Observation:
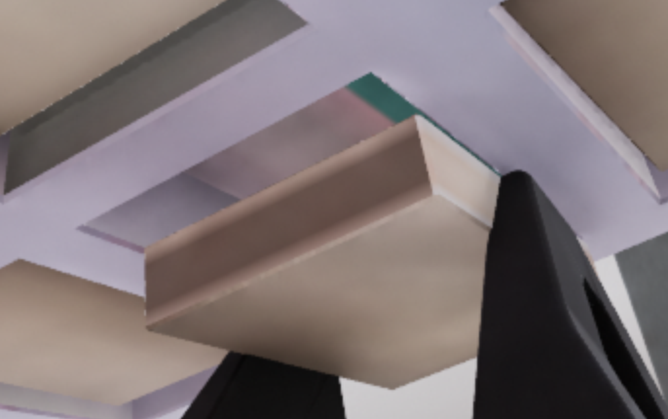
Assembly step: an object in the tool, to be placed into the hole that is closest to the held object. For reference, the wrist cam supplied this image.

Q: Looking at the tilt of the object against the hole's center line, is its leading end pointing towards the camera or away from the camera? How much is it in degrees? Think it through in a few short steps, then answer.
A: Leading end at [395, 244]
10 mm back along its center line: [409, 317]
If it were straight, that would be at [408, 316]
The difference has a component of 0.8 px away from the camera
At about 2.88 px/mm, that's 0.8 / 2.88 = 0.3 mm
Its back end leans asin(0.3 / 10) = 2° that way, so its leading end points towards the camera
Final answer: Towards, 2°

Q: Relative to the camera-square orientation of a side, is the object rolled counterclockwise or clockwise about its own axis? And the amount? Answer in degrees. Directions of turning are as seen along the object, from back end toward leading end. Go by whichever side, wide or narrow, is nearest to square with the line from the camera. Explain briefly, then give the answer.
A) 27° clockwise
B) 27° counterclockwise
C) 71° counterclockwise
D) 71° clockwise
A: Across its leading end, its midline runs from [281, 295] to [519, 189]
Square to the camera, that would run from [254, 276] to [531, 214]
So it's rolled about 27° counterclockwise
Final answer: B

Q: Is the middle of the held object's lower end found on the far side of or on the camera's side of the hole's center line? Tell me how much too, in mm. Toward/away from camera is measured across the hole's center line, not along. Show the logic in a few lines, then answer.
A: Leading end at [395, 244], hole at [364, 232]
Gap along the axis ≈ 1.6 mm
Pushed straight in, it lands at [393, 233]
Its miss has a component of 7.1 px away from the camera
Scale that way ≈ 3.36 px/mm
Offset = 7.1 / 3.36 = 2.1 mm
Final answer: Far side, 2.1 mm

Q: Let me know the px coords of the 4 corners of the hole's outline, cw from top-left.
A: [77, 228], [371, 71], [580, 235], [360, 329]

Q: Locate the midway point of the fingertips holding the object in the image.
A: [409, 268]

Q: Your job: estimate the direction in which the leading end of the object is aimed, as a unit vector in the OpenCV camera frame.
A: [-0.22, -0.80, 0.56]
